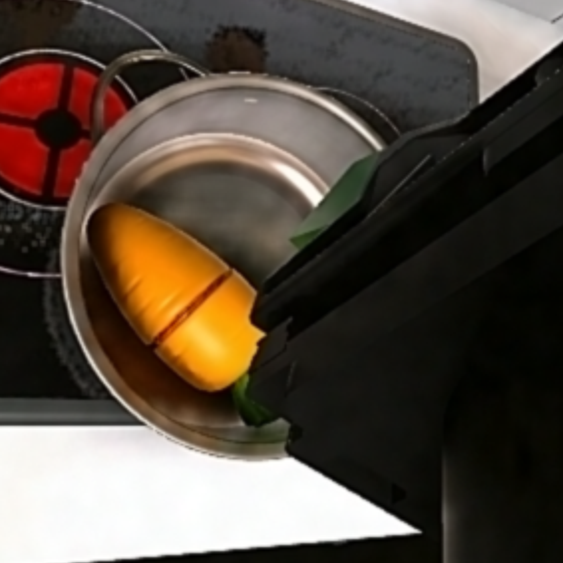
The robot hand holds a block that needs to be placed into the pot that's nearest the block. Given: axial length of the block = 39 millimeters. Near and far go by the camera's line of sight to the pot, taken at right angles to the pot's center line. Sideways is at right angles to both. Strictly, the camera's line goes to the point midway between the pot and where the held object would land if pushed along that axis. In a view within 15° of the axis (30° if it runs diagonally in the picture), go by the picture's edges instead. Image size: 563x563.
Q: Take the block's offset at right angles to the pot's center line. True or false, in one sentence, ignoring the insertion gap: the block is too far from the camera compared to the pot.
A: True, it is too far from the camera.
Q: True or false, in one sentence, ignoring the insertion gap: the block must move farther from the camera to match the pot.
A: False, it must not move farther from the camera.
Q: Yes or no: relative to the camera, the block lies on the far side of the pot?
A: Yes
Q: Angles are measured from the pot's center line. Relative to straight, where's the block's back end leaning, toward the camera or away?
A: It's leaning away from the camera.
